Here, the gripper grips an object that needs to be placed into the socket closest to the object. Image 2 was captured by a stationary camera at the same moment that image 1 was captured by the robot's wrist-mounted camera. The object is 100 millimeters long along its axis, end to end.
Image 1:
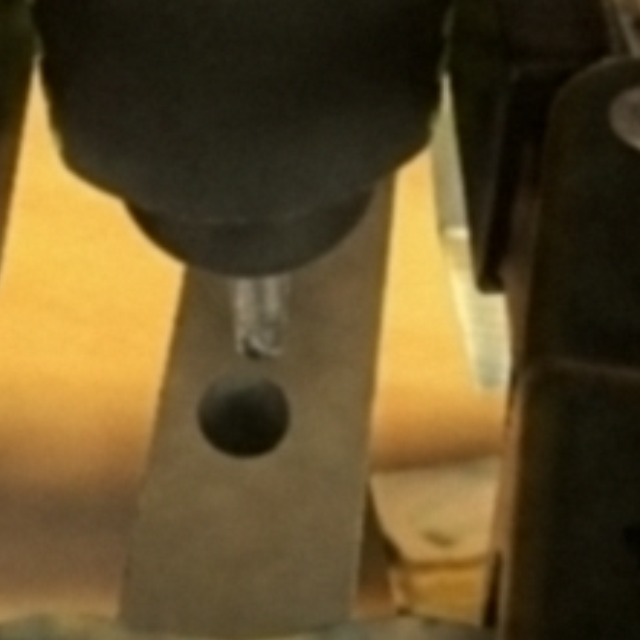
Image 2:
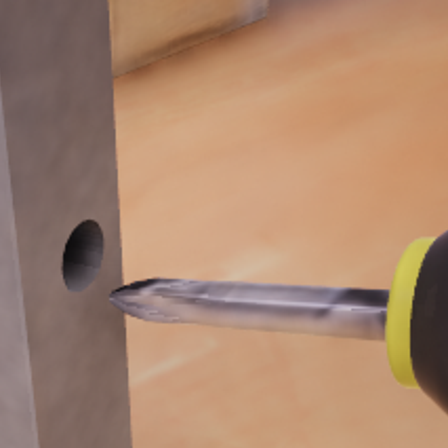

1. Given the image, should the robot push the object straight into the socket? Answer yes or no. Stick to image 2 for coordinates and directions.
No. Tilt the object's back end 8° down in the image, pivoting on its leading end. Shift the object 4.3 mm up in the image. Then push it straight in.

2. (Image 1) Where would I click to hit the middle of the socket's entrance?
(244, 414)

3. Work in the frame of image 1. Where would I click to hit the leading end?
(263, 356)

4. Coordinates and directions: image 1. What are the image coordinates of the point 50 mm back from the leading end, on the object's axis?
(250, 117)

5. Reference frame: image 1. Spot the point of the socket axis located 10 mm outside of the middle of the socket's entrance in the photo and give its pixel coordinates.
(250, 366)

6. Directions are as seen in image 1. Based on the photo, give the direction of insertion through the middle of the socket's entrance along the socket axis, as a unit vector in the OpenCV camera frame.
[-0.06, 0.71, 0.70]

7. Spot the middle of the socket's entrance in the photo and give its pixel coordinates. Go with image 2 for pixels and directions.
(83, 256)

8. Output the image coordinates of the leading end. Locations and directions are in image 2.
(111, 296)

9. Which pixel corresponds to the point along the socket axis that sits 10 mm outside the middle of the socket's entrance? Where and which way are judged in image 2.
(148, 271)

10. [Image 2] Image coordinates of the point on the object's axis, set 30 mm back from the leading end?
(341, 313)

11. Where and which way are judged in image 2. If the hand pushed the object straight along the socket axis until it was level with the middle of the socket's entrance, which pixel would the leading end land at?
(80, 289)

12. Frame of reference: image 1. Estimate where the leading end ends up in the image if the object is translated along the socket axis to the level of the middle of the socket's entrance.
(260, 379)
